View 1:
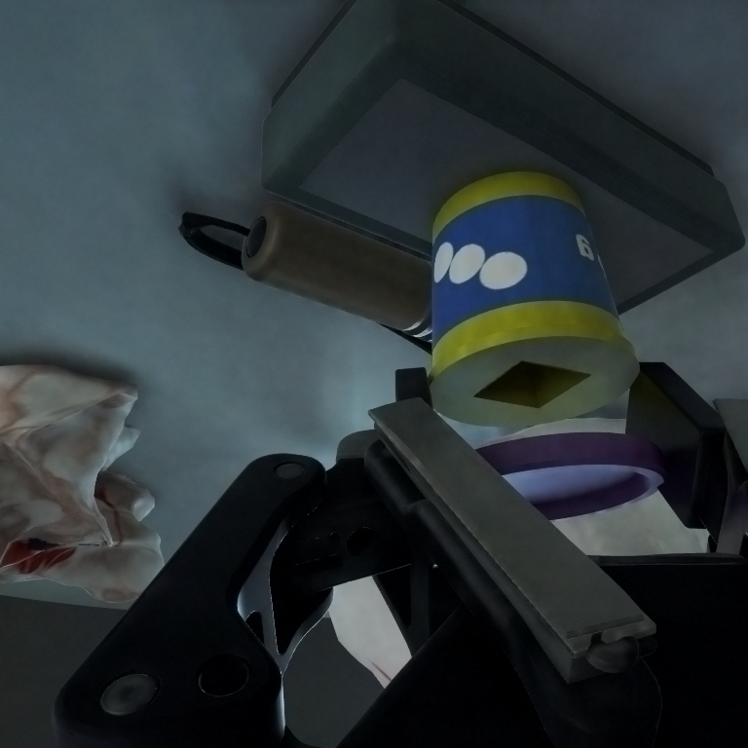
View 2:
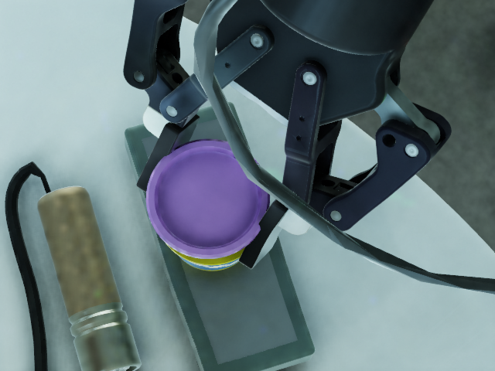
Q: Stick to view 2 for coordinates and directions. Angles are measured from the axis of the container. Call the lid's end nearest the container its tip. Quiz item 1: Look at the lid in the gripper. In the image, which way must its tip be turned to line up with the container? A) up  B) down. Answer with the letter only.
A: B
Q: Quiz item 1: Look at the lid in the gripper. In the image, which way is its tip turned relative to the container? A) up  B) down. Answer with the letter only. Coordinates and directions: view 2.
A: A
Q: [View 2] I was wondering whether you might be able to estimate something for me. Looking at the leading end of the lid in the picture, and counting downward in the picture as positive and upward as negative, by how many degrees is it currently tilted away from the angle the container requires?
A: -3°
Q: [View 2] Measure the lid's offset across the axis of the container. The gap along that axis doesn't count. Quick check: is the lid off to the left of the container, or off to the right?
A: It's off to the left.
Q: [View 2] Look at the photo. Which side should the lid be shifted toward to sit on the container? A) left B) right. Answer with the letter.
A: B
